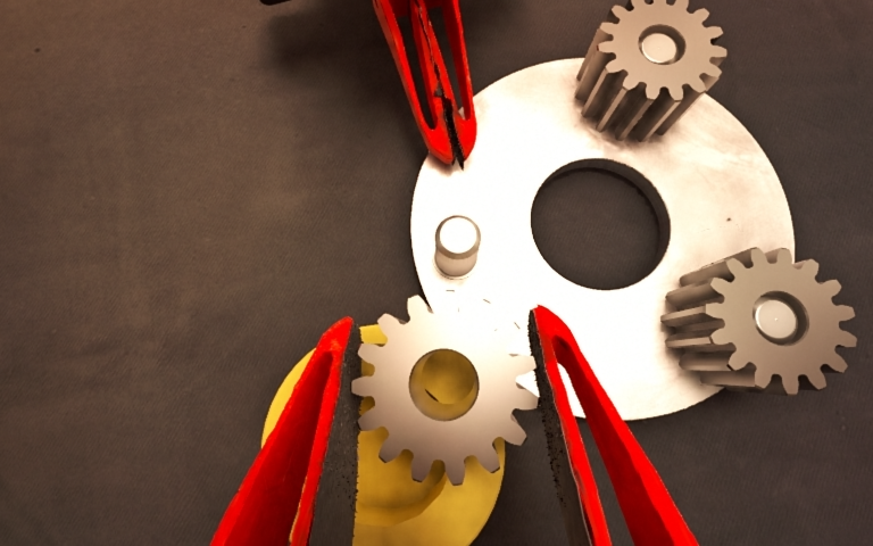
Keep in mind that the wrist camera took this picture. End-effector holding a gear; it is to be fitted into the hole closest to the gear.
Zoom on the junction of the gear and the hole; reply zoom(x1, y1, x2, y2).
zoom(250, 56, 740, 546)
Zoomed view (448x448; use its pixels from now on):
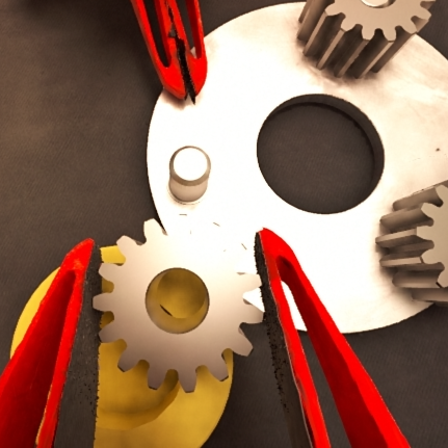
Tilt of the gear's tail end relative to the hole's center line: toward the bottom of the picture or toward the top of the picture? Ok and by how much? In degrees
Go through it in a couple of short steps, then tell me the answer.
Leading end at (181, 292)
20 mm back along its center line: (178, 298)
If it were straight, that would be at (181, 294)
The difference has a component of 3.6 px toward the bottom of the picture
At about 4.02 px/mm, that's 3.6 / 4.02 = 0.9 mm
Its tail end leans asin(0.9 / 20) = 3° that way, so its leading end points toward the top of the picture
=> 3° down
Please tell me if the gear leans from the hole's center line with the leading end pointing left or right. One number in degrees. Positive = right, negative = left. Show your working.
Leading end at (181, 292)
20 mm back along its center line: (178, 298)
If it were straight, that would be at (181, 294)
The difference has a component of 3.4 px left
At about 3.9 px/mm, that's 3.4 / 3.9 = 0.9 mm
Its tail end leans asin(0.9 / 20) = 3° that way, so its leading end points right
=> 3
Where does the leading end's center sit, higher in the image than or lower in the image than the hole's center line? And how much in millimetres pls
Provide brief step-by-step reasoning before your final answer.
Leading end at (181, 292), hole at (120, 357)
Gap along the axis ≈ 12.6 mm
Pushed straight in, it lands at (181, 291)
Its miss has a component of 66.2 px toward the top of the picture
Scale that way ≈ 3.14 px/mm
Offset = 66.2 / 3.14 = 21.1 mm
=> 21.1 mm higher
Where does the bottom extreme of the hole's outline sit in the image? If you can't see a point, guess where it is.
(118, 430)
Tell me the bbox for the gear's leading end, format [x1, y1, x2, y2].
[113, 224, 250, 364]
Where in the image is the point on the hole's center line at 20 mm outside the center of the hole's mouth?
(110, 371)
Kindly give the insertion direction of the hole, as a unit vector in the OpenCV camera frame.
[0.02, 0.21, 0.98]
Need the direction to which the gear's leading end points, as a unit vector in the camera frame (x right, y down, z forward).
[0.07, 0.17, 0.98]
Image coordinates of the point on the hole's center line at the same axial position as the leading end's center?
(114, 365)
